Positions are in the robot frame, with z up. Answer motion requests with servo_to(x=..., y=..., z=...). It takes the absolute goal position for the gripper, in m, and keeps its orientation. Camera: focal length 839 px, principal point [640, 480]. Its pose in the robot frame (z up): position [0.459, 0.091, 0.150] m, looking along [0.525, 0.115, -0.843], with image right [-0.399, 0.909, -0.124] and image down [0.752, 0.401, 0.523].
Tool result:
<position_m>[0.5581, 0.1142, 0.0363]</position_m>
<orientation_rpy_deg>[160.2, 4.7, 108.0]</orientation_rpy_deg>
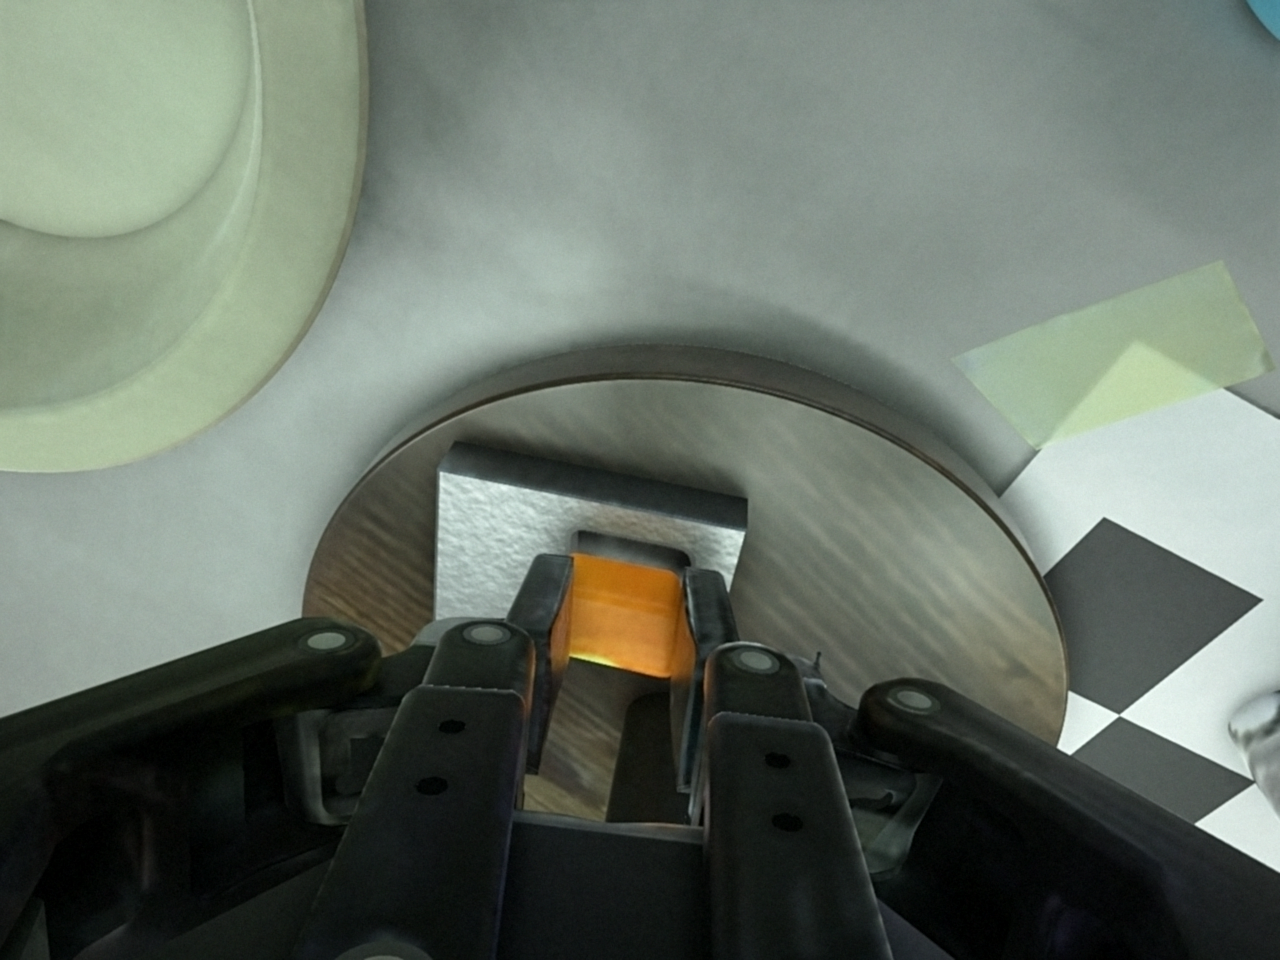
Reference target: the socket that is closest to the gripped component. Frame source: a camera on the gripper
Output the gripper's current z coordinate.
0.0363

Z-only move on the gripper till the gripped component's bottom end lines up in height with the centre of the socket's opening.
servo_to(x=0.5581, y=0.1142, z=0.0316)

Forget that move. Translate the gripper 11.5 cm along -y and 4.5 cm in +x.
servo_to(x=0.6031, y=-0.0008, z=0.0363)
